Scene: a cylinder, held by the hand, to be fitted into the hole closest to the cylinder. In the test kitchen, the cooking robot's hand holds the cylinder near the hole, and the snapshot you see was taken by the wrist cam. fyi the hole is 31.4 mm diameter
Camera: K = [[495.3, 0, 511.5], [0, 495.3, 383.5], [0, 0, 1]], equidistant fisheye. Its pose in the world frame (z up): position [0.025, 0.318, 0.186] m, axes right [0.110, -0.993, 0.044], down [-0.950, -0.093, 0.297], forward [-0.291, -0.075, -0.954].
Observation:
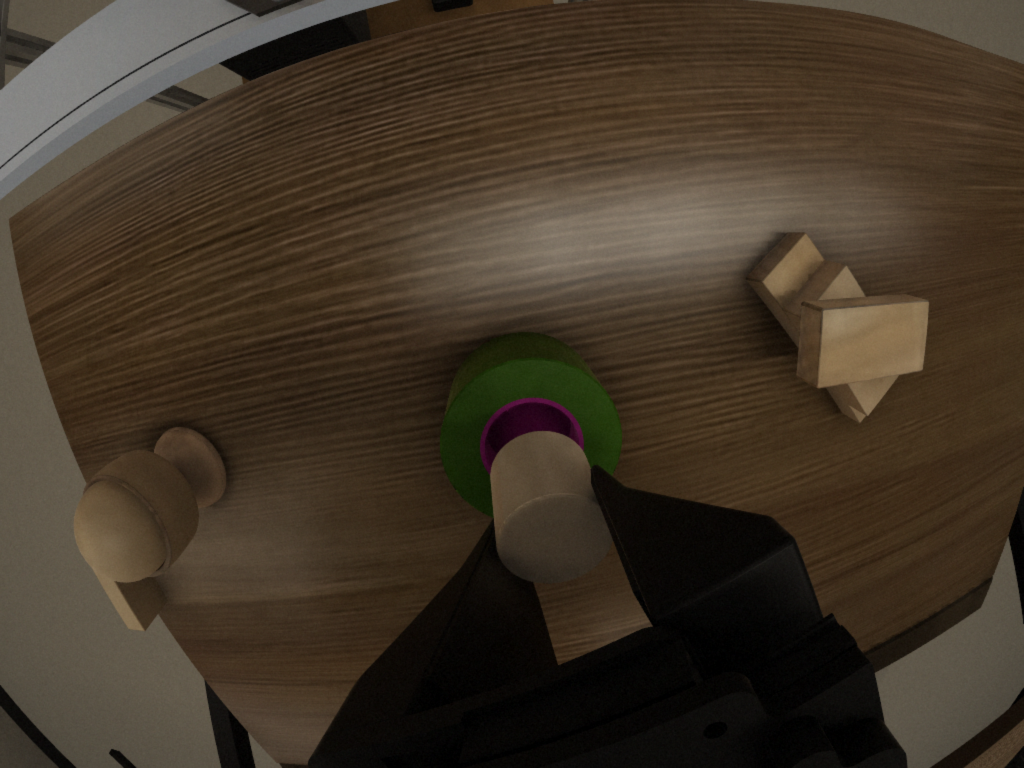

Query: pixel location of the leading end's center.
(539, 474)
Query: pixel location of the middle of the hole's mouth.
(532, 448)
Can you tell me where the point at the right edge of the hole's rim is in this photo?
(579, 438)
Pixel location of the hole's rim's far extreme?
(540, 489)
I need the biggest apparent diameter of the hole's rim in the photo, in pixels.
95
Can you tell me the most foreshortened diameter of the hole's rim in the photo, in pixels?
87
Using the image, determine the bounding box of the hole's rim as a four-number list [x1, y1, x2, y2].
[485, 402, 579, 489]
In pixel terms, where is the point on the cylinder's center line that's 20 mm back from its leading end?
(549, 516)
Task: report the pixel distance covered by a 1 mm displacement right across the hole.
3.1
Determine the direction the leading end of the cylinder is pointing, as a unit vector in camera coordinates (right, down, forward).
[-0.08, -0.40, 0.91]
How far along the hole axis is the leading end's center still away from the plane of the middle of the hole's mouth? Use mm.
17.4 mm
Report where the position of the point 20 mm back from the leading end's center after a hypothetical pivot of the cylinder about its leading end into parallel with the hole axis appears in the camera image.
(547, 509)
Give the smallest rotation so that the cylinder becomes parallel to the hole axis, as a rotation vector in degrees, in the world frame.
[-3, 6, 0]
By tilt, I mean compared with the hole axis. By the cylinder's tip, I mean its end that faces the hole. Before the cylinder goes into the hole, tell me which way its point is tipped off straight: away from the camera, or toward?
Toward
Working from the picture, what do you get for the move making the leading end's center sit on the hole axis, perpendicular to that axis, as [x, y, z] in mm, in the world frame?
[0.4, 0.8, 0.0]
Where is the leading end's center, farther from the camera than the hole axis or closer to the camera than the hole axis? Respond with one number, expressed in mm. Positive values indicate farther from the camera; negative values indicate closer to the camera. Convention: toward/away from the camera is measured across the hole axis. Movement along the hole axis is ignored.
0.6
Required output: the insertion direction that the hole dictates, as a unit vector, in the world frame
[0.00, 0.00, -1.00]
